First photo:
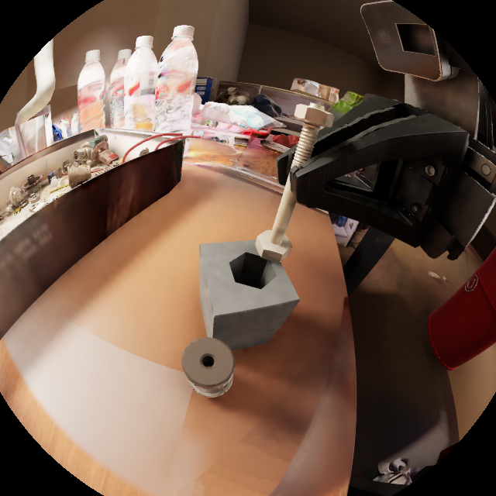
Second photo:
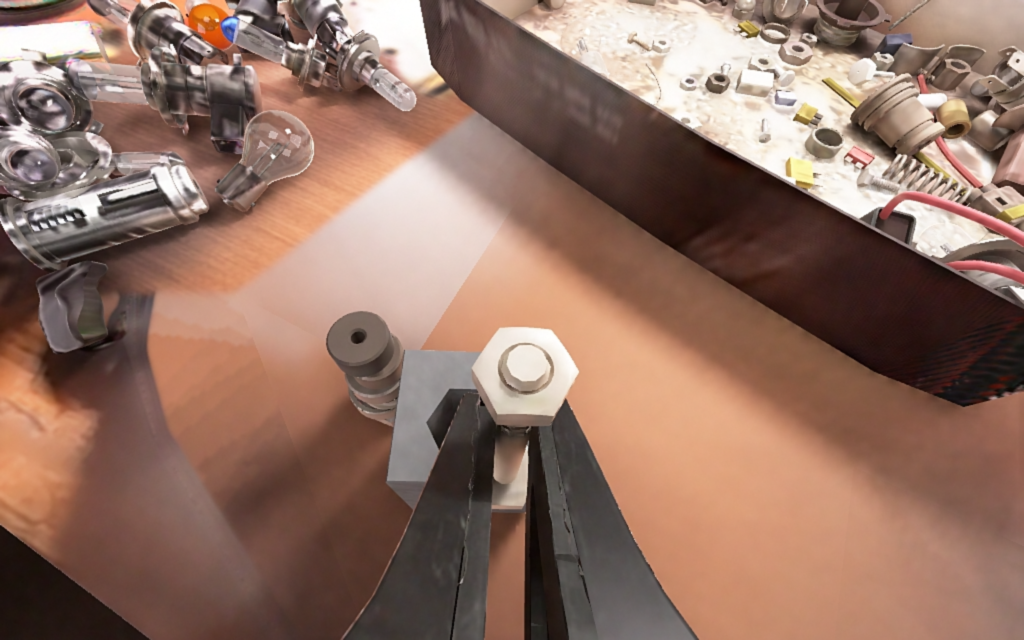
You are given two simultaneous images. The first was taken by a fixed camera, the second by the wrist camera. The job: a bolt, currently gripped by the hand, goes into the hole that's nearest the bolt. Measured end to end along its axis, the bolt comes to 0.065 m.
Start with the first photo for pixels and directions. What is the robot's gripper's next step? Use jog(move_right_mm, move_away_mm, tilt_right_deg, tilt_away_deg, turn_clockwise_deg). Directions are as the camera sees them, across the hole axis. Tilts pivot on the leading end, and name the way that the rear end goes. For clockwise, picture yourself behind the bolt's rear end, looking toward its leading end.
jog(-5.4, -14.9, 0, 0, 0)
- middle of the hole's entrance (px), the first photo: (252, 269)
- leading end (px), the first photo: (272, 250)
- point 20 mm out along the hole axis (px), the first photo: (263, 233)
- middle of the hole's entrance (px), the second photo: (467, 423)
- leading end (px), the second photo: (503, 476)
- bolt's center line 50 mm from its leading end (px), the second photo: (518, 406)
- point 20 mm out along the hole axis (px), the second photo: (464, 396)
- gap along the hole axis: 0.4 mm
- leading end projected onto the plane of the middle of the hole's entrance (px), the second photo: (503, 476)
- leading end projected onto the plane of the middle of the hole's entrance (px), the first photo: (271, 250)
